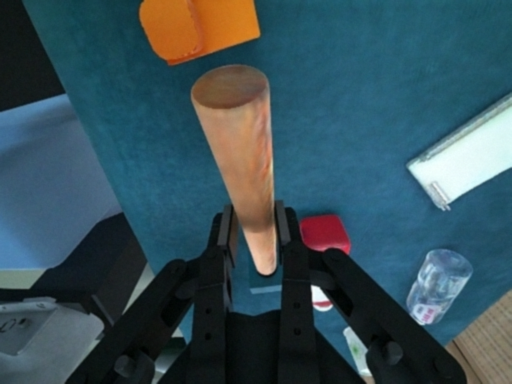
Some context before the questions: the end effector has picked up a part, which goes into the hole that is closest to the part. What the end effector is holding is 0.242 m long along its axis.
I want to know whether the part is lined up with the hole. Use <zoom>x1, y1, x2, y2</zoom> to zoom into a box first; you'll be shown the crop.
<zoom>220, 200, 320, 300</zoom>
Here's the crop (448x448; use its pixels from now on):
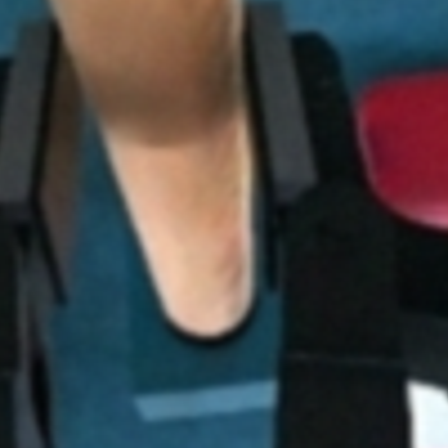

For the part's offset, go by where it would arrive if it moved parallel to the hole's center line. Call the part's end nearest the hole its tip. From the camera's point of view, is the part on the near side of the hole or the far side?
The near side.

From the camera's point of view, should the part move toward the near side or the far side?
Toward the far side.

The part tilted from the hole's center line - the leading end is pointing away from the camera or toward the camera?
away

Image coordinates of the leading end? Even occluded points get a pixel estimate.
x=206, y=287

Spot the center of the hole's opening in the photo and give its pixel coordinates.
x=208, y=297

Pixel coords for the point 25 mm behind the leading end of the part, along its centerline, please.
x=201, y=264

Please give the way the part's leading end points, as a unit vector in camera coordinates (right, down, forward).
[0.09, 0.52, 0.85]

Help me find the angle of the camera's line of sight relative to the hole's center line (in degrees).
20.8

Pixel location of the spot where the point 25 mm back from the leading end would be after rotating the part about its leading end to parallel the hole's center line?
x=198, y=252

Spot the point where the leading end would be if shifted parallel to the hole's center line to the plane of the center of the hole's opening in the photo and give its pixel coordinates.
x=211, y=307
